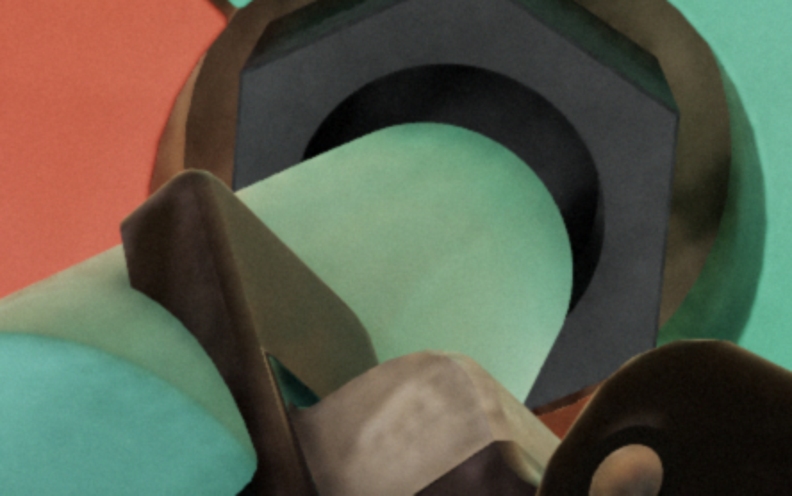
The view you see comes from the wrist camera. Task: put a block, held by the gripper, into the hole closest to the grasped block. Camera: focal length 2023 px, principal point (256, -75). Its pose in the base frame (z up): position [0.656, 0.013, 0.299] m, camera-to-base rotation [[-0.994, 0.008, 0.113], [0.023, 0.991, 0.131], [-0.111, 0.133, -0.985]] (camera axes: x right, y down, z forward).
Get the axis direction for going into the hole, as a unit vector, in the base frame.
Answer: [0.00, 0.00, -1.00]

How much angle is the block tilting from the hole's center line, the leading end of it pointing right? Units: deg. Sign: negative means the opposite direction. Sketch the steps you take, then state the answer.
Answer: Leading end at (429, 264)
50 mm back along its center line: (356, 333)
If it were straight, that would be at (416, 405)
The difference has a component of 66.0 px left
At about 9.48 px/mm, that's 66.0 / 9.48 = 7.0 mm
Its rear end leans asin(7.0 / 50) = 8° that way, so its leading end points right
So: 8

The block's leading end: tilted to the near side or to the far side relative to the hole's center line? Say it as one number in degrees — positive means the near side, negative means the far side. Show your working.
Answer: Leading end at (429, 264)
50 mm back along its center line: (356, 333)
If it were straight, that would be at (416, 405)
The difference has a component of 62.3 px to the near side
At about 9.07 px/mm, that's 62.3 / 9.07 = 6.9 mm
Its rear end leans asin(6.9 / 50) = 8° that way, so its leading end points to the far side
So: -8

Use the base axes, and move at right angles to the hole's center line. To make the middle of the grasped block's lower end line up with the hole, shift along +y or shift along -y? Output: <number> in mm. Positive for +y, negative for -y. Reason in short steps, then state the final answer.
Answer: Move right ≈ 1.8 mm, along [-1.00, 0.09, 0.00]
Move to the far side ≈ -4.9 mm, along [0.09, 1.00, 0.00]
y: 1.8 × 0.09 + -4.9 × 1.0 = -4.7 mm
So: -4.7

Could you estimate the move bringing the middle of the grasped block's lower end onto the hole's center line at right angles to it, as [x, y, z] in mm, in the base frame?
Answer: [-2.2, -4.7, 0.0]

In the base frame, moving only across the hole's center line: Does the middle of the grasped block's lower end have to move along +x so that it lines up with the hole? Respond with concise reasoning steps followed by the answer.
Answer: Move right ≈ 1.8 mm, along [-1.00, 0.09, 0.00]
Move to the far side ≈ -4.9 mm, along [0.09, 1.00, 0.00]
x: 1.8 × -1.0 + -4.9 × 0.09 = -2.2 mm
So: No

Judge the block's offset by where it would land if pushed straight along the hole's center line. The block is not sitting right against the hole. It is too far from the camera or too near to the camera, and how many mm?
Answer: Too far from the camera, by 4.9 mm.

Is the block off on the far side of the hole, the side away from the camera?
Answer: Yes
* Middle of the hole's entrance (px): (447, 216)
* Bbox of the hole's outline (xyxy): [292, 64, 604, 365]
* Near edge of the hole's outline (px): (459, 63)
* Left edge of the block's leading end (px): (290, 247)
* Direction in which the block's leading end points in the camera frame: [0.24, 0.02, 0.97]
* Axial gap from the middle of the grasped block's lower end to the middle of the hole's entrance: 6.3 mm
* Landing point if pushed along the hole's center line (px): (430, 250)
